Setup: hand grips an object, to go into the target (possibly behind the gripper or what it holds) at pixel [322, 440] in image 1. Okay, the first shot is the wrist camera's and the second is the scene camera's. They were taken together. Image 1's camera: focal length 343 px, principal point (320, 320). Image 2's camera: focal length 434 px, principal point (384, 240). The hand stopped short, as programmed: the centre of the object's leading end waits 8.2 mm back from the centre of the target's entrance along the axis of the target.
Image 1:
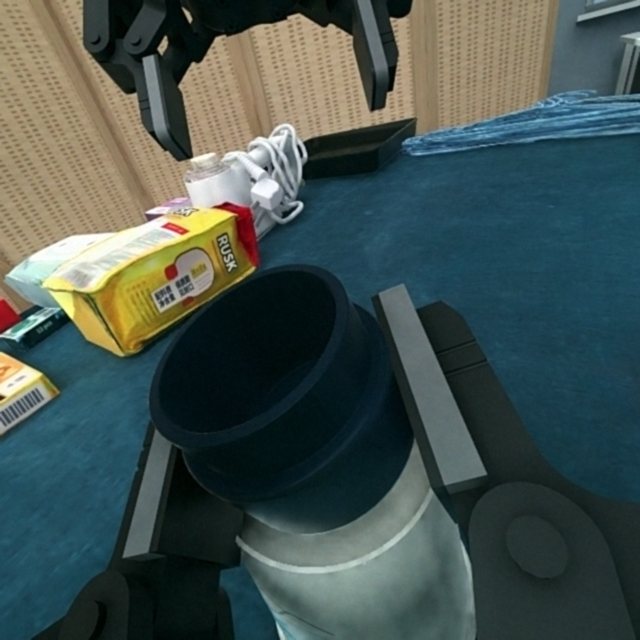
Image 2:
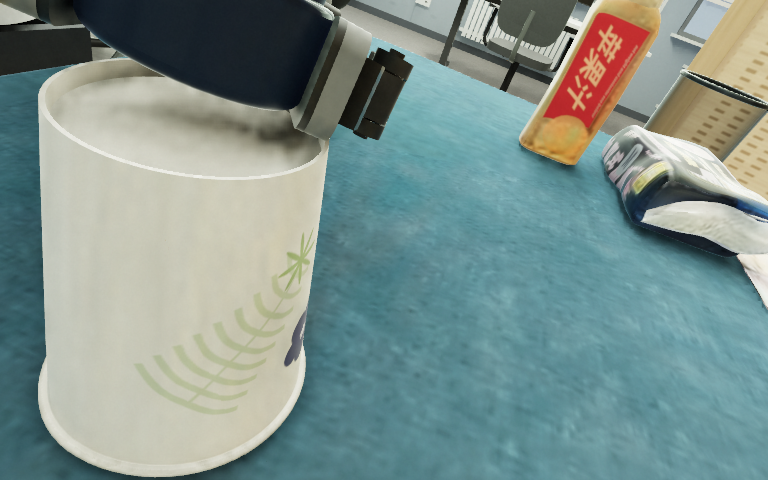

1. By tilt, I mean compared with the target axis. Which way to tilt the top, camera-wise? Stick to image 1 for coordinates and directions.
Away from the camera.
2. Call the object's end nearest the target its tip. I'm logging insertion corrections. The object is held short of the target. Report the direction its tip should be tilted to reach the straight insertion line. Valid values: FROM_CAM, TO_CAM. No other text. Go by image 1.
TO_CAM
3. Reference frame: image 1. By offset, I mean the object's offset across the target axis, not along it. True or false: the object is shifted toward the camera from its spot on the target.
True
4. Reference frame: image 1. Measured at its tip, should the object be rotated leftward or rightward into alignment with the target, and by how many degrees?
Leftward, 13°
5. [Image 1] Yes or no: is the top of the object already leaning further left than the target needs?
yes
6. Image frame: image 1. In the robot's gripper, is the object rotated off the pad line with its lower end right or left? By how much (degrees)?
0°
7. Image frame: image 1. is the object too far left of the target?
no
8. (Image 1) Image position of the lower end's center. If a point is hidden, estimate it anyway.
(321, 427)
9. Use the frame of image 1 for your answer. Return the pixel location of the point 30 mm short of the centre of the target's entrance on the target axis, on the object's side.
(288, 345)
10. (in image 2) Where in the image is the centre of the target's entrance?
(202, 109)
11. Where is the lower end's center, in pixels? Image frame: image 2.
(198, 63)
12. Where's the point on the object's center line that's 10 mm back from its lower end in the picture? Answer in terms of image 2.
(213, 12)
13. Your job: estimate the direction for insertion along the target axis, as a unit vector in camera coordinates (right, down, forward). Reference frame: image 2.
[-0.29, 0.77, 0.56]
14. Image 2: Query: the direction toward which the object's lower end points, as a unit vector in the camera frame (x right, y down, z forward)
[-0.46, 0.80, 0.38]
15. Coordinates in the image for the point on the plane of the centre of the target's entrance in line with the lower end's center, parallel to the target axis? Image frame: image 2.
(196, 102)
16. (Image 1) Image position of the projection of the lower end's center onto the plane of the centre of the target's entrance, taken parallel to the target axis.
(329, 449)
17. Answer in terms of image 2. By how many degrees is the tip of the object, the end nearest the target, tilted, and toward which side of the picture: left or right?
13° to the left
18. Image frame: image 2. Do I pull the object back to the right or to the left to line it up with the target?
right
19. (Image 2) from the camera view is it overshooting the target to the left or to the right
to the left
